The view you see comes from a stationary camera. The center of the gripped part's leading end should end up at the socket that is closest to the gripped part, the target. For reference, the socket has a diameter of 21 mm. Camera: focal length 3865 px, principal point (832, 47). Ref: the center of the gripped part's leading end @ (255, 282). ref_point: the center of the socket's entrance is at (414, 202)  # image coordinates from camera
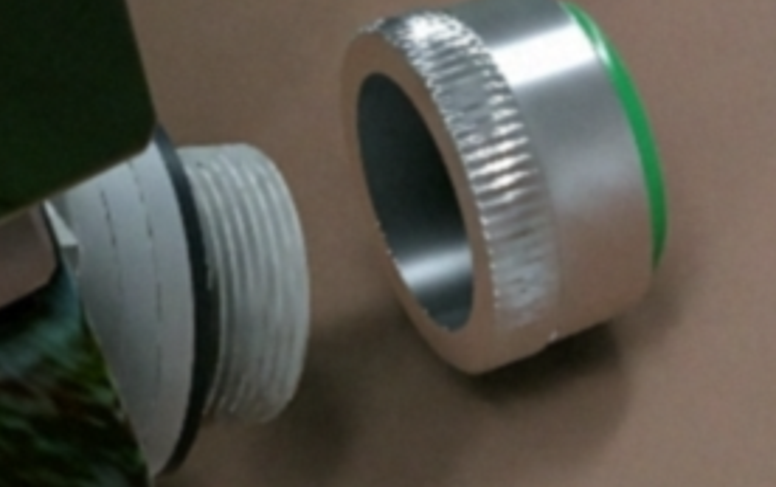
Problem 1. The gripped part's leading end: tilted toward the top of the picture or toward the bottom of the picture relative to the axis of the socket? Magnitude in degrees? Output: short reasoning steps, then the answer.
Leading end at (255, 282)
10 mm back along its center line: (128, 293)
If it were straight, that would be at (130, 325)
The difference has a component of 30.2 px toward the top of the picture
At about 13.55 px/mm, that's 30.2 / 13.55 = 2.2 mm
Its tail end leans asin(2.2 / 10) = 13° that way, so its leading end points toward the bottom of the picture
Final answer: down, 13°

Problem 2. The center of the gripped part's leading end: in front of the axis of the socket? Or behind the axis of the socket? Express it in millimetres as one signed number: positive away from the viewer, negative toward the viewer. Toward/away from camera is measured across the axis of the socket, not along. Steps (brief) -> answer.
Leading end at (255, 282), socket at (414, 202)
Gap along the axis ≈ 15.9 mm
Pushed straight in, it lands at (447, 217)
Its miss has a component of 26.6 px toward the viewer
Scale that way ≈ 4.0 px/mm
Offset = 26.6 / 4.0 = 6.6 mm
Final answer: -6.6

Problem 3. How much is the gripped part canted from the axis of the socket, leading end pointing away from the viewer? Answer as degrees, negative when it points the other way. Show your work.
If it were straight, the gripped part would be seen about 75° from end-on
It's seen about 68° from end-on
Its tail end leans 75 - 68 = 7° toward the viewer, so its leading end points away from the viewer
Final answer: 7
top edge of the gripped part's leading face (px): (239, 144)
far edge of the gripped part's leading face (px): (204, 295)
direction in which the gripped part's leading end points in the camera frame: [0.86, -0.05, 0.51]
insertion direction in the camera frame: [0.86, -0.29, 0.41]
